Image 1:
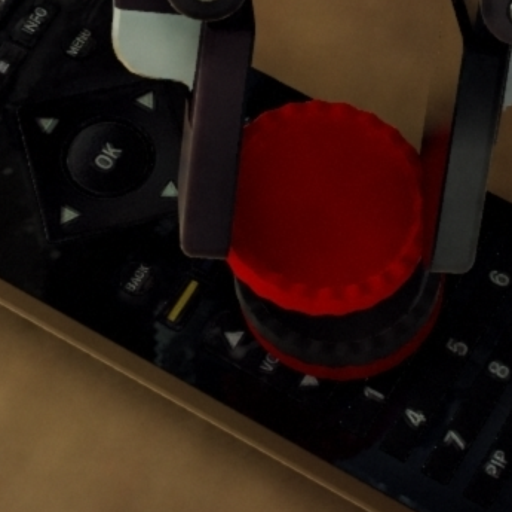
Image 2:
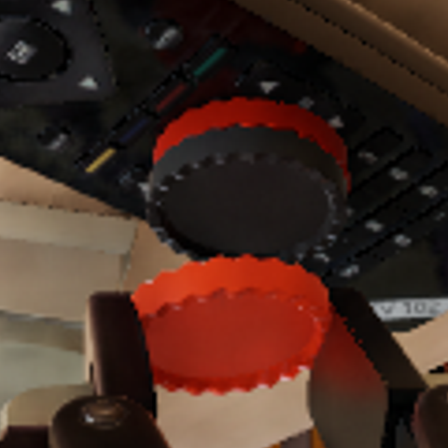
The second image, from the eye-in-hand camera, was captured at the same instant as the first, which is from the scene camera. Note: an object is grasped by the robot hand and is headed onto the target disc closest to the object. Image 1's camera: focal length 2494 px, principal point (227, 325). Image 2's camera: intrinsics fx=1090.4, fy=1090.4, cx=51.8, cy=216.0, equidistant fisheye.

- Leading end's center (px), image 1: (319, 216)
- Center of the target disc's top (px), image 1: (337, 256)
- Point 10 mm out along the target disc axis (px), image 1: (339, 230)
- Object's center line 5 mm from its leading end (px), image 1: (324, 202)
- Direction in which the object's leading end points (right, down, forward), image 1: [-0.10, 0.38, 0.92]
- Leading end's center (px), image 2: (224, 312)
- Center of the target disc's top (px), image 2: (246, 218)
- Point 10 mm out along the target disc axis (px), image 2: (245, 269)
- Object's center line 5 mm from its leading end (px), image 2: (227, 340)
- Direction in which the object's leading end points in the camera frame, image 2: [-0.02, -0.81, 0.58]
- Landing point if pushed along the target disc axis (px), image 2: (226, 219)
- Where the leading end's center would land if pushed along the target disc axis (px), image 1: (318, 262)

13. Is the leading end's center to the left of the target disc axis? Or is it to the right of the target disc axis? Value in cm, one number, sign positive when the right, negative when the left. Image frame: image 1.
-0.31

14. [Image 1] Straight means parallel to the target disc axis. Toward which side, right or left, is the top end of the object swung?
right

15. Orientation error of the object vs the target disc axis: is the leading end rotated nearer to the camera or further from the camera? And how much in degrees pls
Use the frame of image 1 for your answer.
1 degree nearer

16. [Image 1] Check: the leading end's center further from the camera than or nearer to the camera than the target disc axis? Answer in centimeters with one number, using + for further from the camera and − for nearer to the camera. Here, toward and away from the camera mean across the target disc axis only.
-0.11

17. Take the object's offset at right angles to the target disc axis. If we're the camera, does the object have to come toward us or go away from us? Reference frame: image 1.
away from us

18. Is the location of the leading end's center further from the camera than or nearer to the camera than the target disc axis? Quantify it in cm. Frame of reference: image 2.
0.06 cm further

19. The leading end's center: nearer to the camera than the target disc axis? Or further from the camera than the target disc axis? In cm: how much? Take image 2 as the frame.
0.06 cm further
